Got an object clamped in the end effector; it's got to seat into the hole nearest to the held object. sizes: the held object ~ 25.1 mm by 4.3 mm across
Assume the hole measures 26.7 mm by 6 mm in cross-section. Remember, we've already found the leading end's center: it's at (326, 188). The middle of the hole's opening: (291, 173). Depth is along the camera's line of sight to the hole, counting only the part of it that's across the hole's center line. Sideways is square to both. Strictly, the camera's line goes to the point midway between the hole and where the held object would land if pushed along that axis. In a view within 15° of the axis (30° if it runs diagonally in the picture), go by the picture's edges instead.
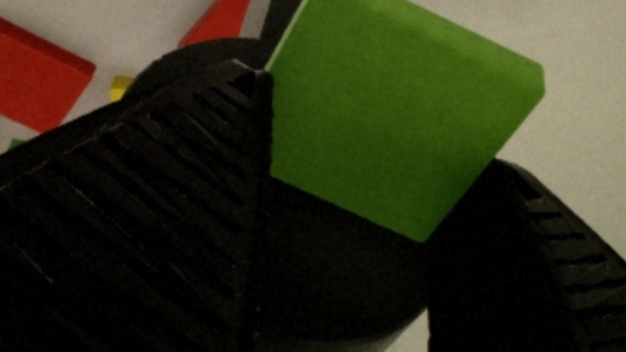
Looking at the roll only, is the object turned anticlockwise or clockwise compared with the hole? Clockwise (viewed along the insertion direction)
clockwise
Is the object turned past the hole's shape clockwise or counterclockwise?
clockwise
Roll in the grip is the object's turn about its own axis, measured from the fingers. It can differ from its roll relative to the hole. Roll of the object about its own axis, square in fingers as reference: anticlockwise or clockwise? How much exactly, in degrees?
clockwise, 7 degrees
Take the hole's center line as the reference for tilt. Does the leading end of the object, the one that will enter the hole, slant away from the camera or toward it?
toward
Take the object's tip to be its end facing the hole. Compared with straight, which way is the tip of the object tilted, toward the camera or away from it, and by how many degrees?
Toward the camera, 6°
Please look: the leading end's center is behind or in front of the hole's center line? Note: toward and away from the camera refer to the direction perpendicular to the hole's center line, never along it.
in front
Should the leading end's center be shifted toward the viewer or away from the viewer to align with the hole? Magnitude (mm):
away, 5.2 mm
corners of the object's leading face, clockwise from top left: (229, 130), (425, 218), (423, 245), (221, 155)
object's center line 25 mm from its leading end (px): (435, 27)
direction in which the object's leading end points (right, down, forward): [-0.41, 0.69, 0.60]
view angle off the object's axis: 49 degrees
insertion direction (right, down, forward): [-0.38, 0.64, 0.67]
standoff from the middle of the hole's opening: 6.8 mm
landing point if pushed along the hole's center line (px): (303, 220)
